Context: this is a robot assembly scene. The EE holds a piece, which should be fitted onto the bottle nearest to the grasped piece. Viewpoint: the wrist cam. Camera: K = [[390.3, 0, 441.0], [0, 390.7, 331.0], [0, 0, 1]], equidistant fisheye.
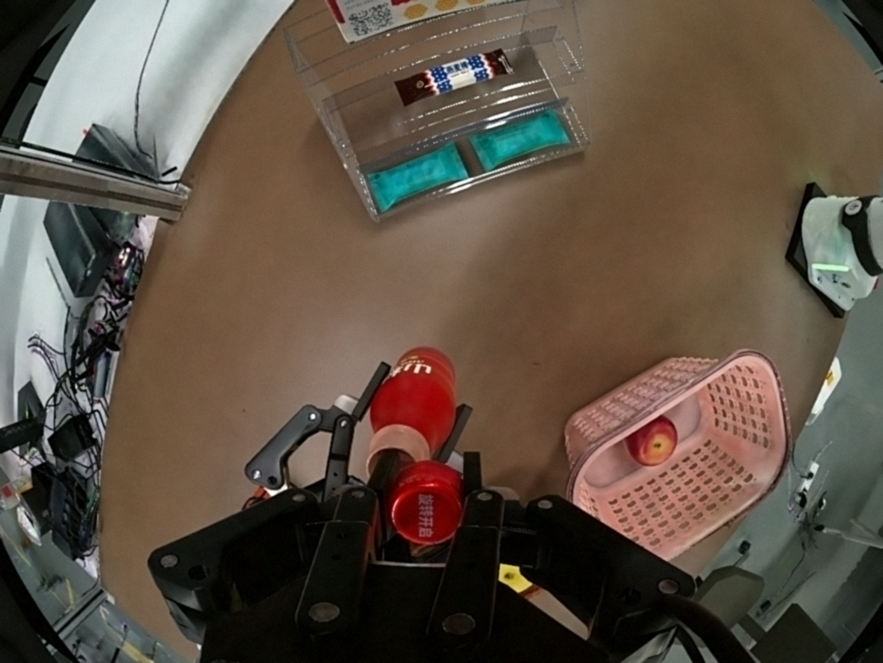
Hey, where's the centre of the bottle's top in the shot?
(393, 470)
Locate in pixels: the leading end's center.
(429, 491)
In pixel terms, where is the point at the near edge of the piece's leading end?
(438, 460)
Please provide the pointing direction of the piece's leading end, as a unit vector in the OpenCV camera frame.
[0.03, -0.07, 1.00]
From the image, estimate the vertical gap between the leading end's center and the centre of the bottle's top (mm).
12.7 mm
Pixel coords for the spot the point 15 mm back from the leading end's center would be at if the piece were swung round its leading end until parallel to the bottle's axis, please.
(425, 512)
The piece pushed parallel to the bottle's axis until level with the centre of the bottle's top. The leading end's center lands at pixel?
(431, 476)
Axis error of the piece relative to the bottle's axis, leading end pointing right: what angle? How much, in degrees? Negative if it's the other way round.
0
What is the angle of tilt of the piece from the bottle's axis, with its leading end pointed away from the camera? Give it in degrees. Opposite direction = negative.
3
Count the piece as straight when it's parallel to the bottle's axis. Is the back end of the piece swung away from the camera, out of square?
No
